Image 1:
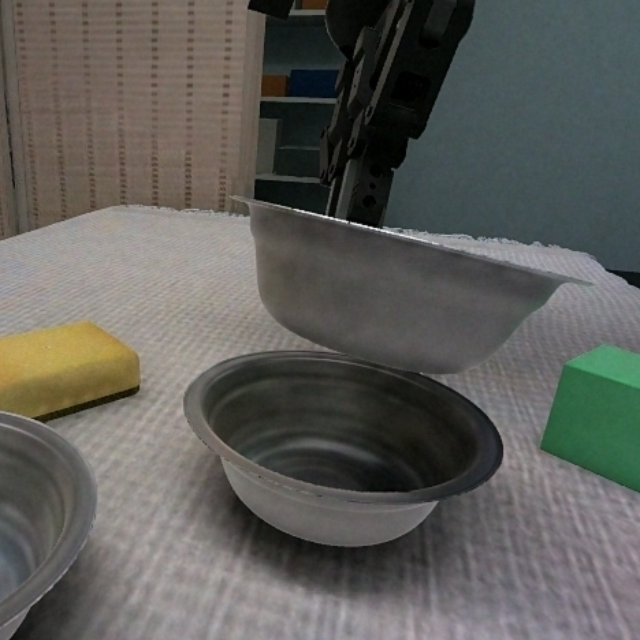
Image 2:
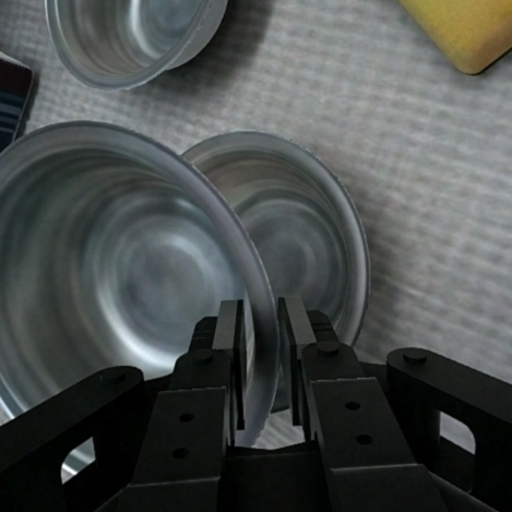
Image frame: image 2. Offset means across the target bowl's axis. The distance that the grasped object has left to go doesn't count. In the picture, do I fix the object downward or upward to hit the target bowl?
Fix it upward in the picture.
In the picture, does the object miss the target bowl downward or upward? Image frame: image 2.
It misses downward in the picture.
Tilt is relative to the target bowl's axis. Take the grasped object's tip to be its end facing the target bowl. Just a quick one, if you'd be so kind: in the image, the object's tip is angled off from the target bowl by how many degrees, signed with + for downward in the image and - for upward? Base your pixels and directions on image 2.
-13°
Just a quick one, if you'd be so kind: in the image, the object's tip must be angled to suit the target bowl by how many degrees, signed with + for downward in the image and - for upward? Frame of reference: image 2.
+13°
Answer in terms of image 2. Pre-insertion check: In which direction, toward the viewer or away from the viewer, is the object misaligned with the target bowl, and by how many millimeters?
Away from the viewer, 9.4 mm
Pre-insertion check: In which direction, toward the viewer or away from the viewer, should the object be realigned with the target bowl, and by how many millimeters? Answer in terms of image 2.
Toward the viewer, 9.4 mm
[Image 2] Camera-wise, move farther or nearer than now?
Nearer
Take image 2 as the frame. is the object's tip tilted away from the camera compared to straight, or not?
yes
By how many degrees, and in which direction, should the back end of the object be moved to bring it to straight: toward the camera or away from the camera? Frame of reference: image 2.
6°, away from the camera
